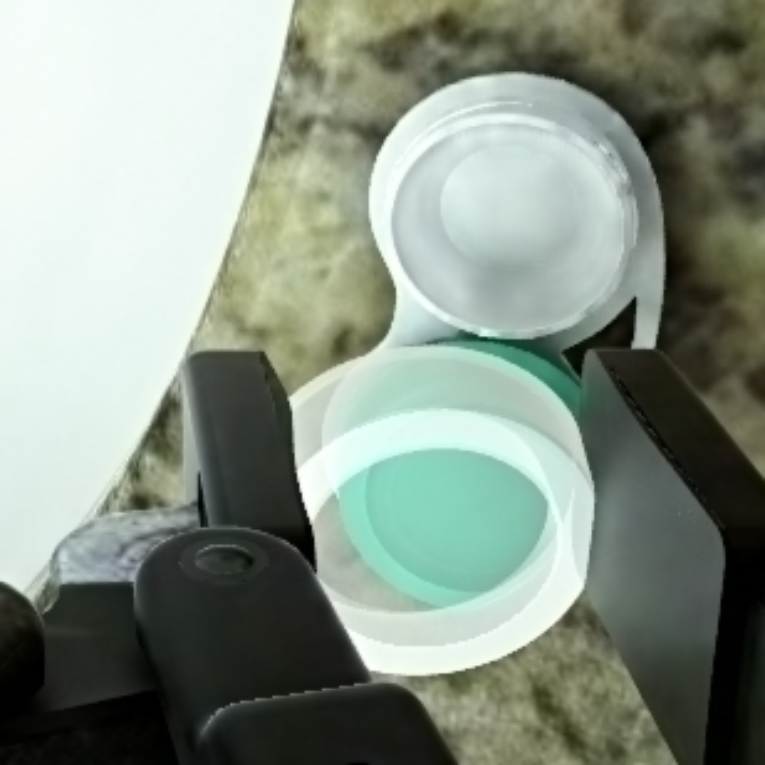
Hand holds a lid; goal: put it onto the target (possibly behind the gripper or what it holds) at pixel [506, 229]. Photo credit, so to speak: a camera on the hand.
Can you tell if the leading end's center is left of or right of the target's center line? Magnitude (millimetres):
Left, 4.1 mm

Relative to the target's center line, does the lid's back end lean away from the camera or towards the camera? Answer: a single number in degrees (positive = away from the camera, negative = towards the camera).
5

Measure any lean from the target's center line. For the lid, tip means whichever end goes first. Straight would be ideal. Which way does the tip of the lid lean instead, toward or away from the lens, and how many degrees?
Toward the lens, 5°

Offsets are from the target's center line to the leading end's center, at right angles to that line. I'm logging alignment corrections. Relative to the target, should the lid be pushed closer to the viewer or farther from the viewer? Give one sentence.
It should be pushed closer to the viewer.

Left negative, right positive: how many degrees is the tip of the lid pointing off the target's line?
-17°

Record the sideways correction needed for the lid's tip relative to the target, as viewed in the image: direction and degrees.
Right, 17°
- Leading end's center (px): [413, 488]
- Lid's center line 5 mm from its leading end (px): [422, 522]
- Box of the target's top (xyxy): [381, 113, 634, 340]
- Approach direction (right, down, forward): [0.29, -0.34, 0.89]
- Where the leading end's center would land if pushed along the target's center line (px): [454, 297]
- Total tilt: 18 deg
